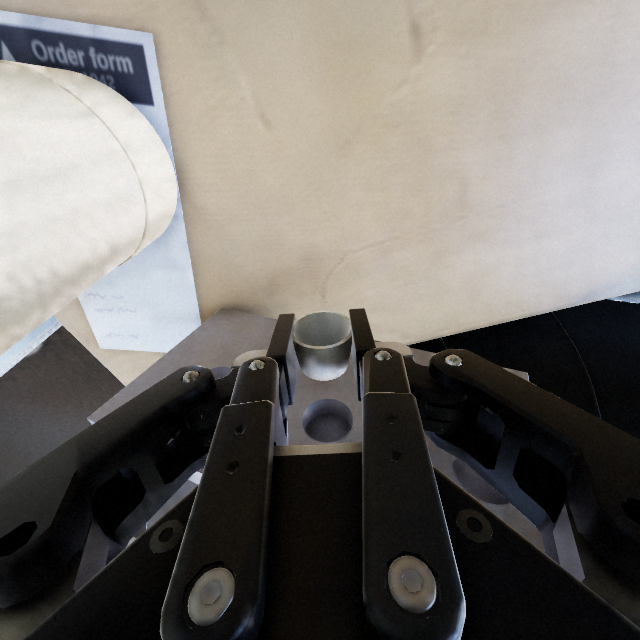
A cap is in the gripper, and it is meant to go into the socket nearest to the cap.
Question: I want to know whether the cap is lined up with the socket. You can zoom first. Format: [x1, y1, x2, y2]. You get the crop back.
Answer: [220, 300, 410, 490]
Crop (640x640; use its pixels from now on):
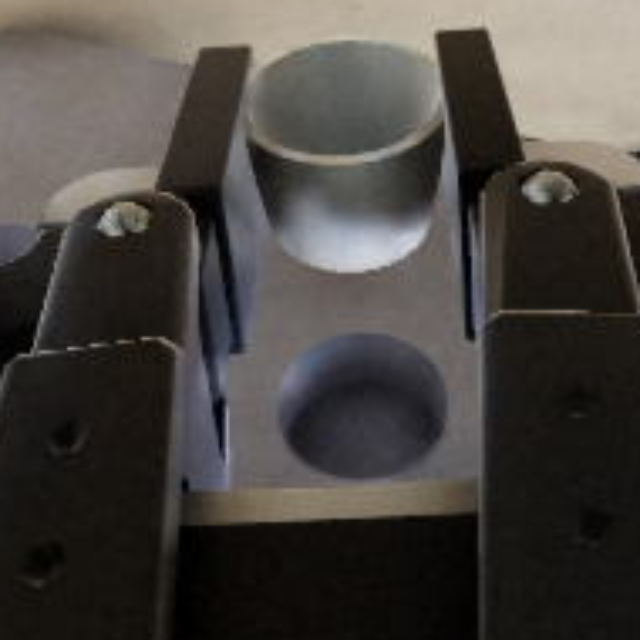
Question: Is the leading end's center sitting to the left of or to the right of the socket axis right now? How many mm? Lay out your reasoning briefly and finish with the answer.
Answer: Leading end at [351, 216], socket at [361, 401]
Gap along the axis ≈ 32.0 mm
Pushed straight in, it lands at [363, 369]
Its miss has a component of 3.9 px to the right
Scale that way ≈ 6.67 px/mm
Offset = 3.9 / 6.67 = 0.6 mm
Final answer: 0.6 mm right
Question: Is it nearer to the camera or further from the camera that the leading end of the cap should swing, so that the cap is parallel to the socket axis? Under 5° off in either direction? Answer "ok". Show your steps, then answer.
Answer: If it were straight, the cap would be seen about 46° from end-on
It's seen about 47° from end-on
Its rear end leans 47 - 46 = 1° further from the camera, so its leading end points nearer to the camera
Final answer: ok
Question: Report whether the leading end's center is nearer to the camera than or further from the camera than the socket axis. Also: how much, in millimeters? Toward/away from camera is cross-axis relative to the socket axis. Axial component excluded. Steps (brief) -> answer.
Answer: Leading end at [351, 216], socket at [361, 401]
Gap along the axis ≈ 32.0 mm
Pushed straight in, it lands at [363, 369]
Its miss has a component of 31.6 px further from the camera
Scale that way ≈ 5.61 px/mm
Offset = 31.6 / 5.61 = 5.6 mm
Final answer: 5.6 mm further
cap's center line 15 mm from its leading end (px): [345, 127]
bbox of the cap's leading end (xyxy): [270, 163, 433, 276]
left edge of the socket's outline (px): [275, 407]
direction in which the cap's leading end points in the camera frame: [0.06, 0.82, 0.56]
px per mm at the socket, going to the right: 6.8
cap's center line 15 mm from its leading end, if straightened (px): [345, 129]
